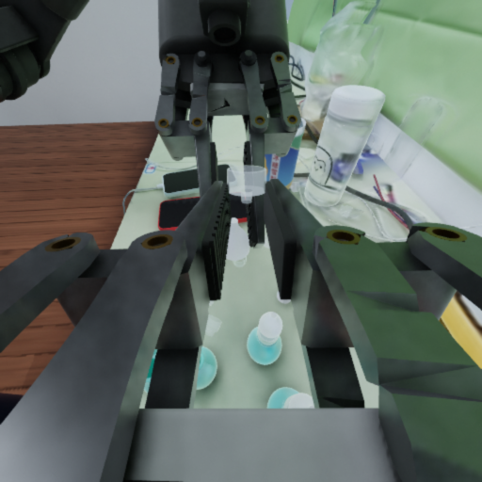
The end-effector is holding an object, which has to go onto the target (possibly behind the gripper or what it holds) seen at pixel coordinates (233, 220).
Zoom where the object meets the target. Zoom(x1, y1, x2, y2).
zoom(200, 130, 300, 230)
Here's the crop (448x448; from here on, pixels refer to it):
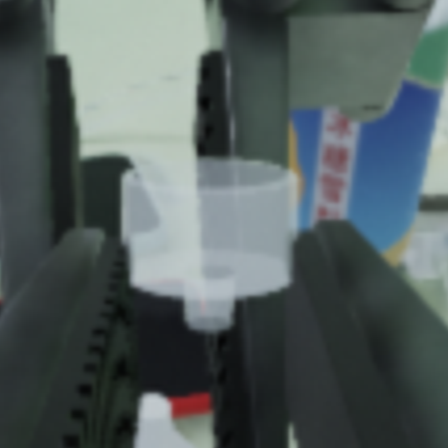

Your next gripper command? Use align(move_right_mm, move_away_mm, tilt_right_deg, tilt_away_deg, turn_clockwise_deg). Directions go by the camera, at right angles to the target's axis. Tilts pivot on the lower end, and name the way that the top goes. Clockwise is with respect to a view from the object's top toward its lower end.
align(-7.0, -1.3, 0, -21, 0)

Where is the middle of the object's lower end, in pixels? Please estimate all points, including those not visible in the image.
[209, 324]

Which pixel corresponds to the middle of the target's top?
[152, 406]

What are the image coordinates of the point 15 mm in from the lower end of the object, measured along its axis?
[210, 191]

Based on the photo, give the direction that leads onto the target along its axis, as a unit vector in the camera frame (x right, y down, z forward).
[0.00, 0.64, 0.77]

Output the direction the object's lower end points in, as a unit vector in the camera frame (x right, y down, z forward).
[0.00, 0.87, 0.49]

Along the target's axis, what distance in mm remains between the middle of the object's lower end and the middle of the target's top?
12.2 mm

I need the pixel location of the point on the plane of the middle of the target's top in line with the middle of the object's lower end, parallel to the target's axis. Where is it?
[207, 399]
